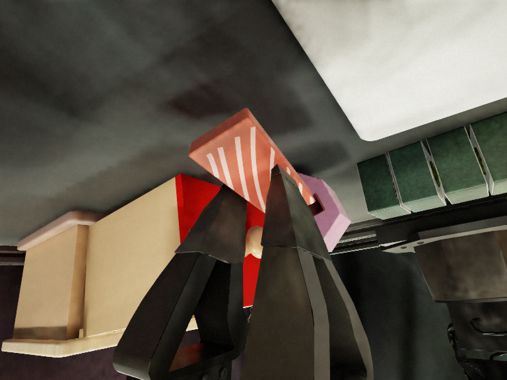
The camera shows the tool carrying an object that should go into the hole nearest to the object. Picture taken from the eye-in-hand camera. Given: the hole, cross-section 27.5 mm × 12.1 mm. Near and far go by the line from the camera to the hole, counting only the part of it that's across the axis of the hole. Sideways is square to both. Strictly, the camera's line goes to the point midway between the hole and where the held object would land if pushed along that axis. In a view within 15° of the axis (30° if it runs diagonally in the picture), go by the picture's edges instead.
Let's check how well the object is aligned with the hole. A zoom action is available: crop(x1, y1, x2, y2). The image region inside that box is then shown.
crop(180, 70, 390, 280)
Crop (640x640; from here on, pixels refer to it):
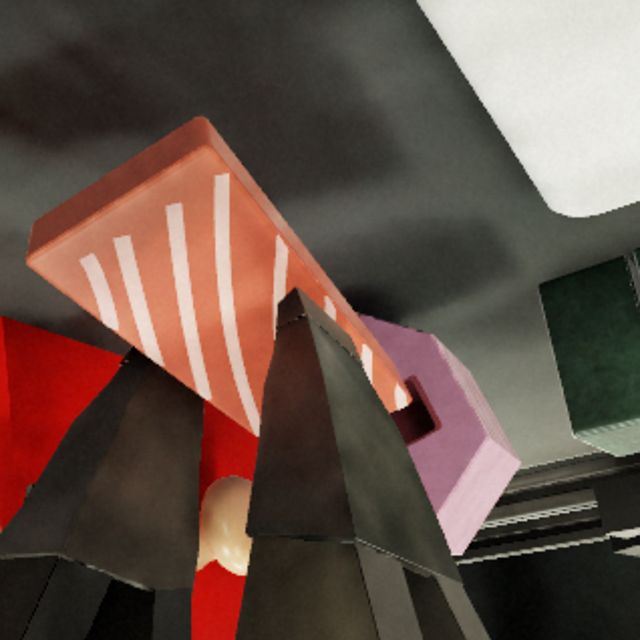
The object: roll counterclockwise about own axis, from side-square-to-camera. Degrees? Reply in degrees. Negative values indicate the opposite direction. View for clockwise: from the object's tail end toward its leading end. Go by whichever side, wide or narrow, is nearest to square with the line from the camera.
-19
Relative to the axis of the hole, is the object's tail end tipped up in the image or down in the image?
Up
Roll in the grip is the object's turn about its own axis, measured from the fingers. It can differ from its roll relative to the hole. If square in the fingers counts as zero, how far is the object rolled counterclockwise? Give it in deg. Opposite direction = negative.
26
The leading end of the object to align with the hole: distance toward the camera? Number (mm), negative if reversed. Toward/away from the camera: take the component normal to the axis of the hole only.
-5.6
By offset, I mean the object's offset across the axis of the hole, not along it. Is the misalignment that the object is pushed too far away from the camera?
No
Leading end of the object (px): (344, 414)
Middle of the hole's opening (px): (366, 434)
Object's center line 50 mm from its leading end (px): (224, 296)
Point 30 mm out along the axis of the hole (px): (310, 404)
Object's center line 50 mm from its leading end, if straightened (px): (208, 339)
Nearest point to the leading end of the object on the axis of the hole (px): (315, 407)
